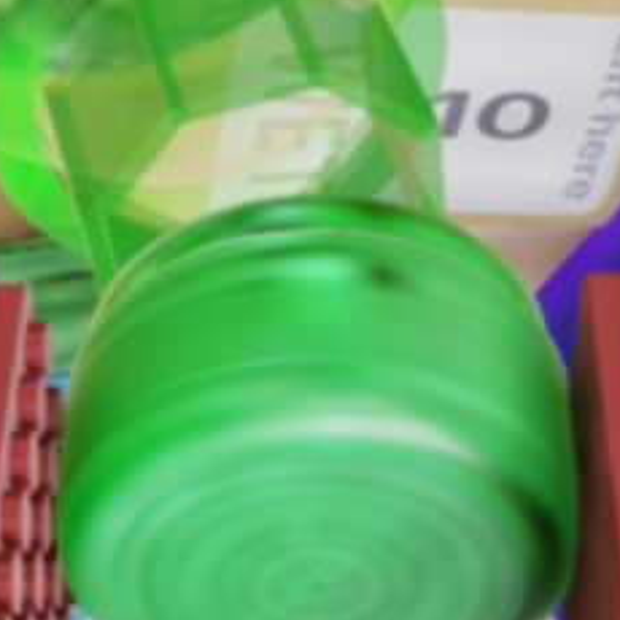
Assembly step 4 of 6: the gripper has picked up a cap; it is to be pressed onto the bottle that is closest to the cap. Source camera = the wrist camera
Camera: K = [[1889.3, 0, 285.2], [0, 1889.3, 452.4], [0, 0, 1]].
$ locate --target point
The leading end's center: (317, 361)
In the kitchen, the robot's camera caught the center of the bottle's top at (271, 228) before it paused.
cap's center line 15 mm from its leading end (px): (317, 557)
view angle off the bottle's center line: 44 degrees
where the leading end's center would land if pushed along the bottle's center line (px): (280, 264)
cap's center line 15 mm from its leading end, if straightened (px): (388, 547)

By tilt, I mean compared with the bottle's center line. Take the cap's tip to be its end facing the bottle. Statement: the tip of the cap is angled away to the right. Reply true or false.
true

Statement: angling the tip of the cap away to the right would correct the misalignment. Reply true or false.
false

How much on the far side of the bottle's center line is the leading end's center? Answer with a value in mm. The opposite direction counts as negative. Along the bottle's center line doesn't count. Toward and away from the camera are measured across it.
+3.2

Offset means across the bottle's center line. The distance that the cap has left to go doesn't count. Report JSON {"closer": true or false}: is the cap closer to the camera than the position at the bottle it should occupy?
{"closer": false}
